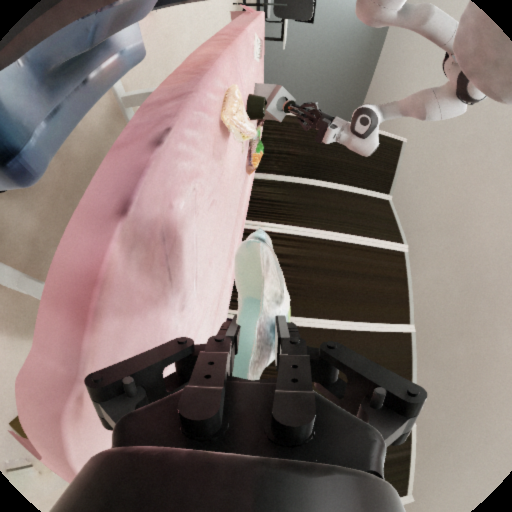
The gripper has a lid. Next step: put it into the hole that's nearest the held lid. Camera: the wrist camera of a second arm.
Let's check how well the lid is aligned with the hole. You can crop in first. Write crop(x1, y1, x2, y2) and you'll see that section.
crop(230, 50, 330, 150)
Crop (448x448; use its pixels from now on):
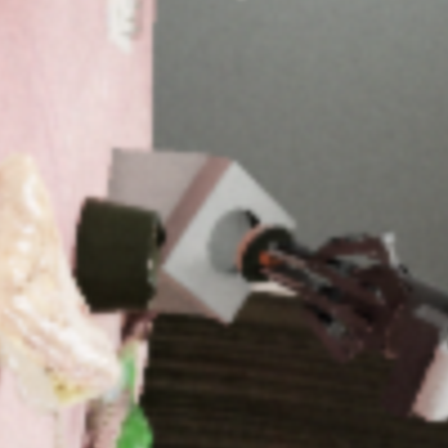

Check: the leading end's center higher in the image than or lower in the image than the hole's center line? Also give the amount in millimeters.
Unclear from this view: somewhere between 5.0 mm higher and 12.0 mm lower. I'd look again from closer, or from another side.

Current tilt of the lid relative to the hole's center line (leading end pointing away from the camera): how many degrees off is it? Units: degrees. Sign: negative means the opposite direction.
-5

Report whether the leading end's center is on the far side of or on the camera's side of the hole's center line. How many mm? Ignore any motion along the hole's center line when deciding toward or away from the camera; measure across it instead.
Can't tell exactly from this view: probably between 4.0 mm to the camera's side and 20.0 mm to the far side. I'd look again from closer, or from another side.

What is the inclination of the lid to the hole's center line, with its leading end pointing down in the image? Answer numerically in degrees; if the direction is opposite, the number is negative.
-12

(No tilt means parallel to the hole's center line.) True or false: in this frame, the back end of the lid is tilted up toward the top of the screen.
False
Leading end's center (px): (257, 248)
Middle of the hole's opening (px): (235, 242)
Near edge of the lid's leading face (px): (239, 243)
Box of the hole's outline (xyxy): [207, 208, 262, 276]
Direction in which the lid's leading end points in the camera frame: [-0.61, -0.74, 0.28]
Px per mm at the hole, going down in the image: 1.1

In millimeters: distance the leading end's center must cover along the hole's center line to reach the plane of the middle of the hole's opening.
Can't tell exactly at this size: probably 0 to 64 mm. A closer look would help.
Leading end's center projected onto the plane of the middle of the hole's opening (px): (236, 241)
